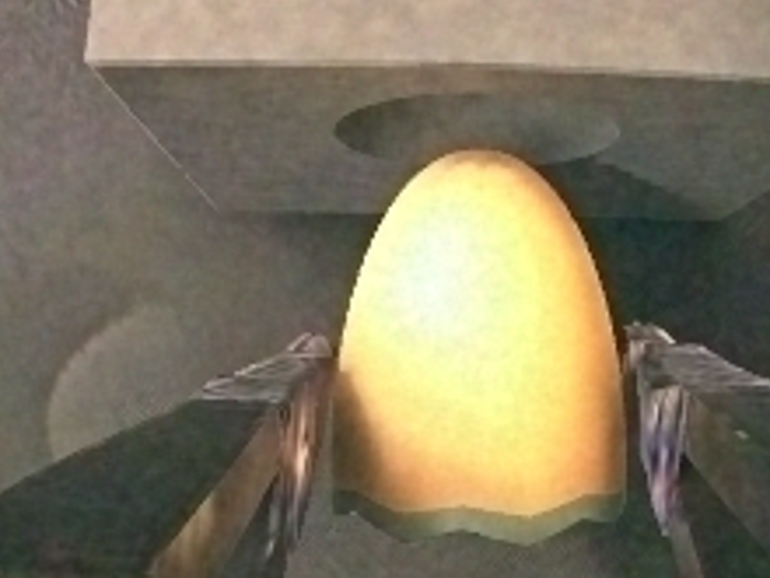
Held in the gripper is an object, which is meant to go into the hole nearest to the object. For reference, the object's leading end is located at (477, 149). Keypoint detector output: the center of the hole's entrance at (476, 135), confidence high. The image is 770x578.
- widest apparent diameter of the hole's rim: 285 px
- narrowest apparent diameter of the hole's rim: 76 px
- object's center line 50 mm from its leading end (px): (478, 495)
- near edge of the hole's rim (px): (476, 92)
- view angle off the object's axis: 85 deg
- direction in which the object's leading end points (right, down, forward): [0.00, -1.00, -0.03]
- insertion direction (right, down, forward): [0.01, -0.99, 0.14]
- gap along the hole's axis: 3 mm
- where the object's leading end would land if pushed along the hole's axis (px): (478, 126)
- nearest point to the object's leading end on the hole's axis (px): (476, 158)

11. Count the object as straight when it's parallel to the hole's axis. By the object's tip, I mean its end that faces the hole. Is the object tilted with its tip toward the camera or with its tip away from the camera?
It's tilted 10° with its tip toward the camera.

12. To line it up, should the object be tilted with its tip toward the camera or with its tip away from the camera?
Tilt it 10° with its tip away from the camera.
